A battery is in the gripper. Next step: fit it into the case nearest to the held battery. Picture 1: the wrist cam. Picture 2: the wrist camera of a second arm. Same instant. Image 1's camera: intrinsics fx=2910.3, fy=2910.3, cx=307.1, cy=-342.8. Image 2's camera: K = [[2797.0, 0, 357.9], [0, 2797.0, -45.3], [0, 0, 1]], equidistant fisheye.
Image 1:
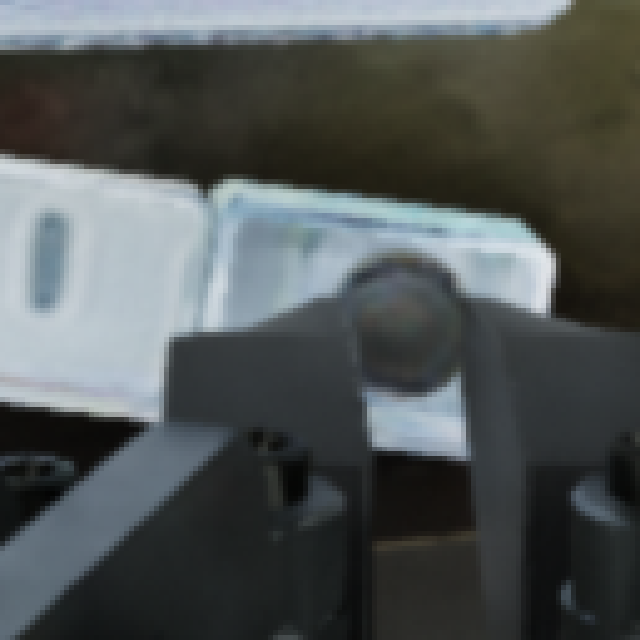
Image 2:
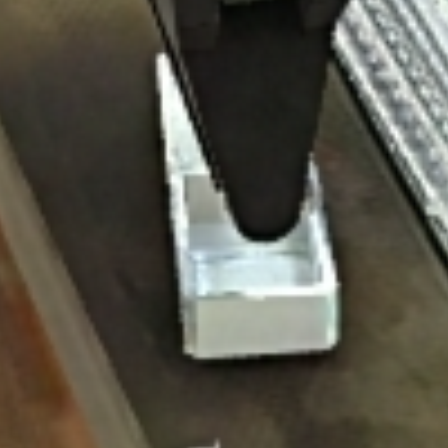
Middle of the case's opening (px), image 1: (374, 333)
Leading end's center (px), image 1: (400, 317)
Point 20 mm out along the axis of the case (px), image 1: (424, 402)
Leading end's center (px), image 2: (270, 213)
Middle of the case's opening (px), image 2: (251, 228)
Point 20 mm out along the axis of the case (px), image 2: (247, 88)
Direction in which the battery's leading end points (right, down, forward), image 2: [0.11, 0.91, 0.39]
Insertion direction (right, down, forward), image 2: [0.00, 0.86, 0.50]
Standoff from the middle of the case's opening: 0.0029 m
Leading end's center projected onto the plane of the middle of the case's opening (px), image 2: (270, 233)
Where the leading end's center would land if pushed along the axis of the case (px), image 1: (393, 307)
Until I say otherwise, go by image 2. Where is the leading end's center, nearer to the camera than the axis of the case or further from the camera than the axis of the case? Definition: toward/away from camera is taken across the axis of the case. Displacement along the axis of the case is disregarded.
Nearer
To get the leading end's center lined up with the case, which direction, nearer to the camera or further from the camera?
Further
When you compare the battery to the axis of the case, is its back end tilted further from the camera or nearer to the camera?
Further
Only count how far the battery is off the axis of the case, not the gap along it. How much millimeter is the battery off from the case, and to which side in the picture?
2.3 mm to the right
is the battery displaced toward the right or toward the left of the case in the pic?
toward the right
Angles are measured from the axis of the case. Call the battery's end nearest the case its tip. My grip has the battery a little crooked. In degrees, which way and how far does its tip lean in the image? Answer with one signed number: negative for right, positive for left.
-6°
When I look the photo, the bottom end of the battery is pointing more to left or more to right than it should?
right
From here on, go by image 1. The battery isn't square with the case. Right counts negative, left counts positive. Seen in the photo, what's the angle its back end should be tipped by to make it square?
-8°
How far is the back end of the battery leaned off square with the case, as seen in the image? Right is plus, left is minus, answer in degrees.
-8°
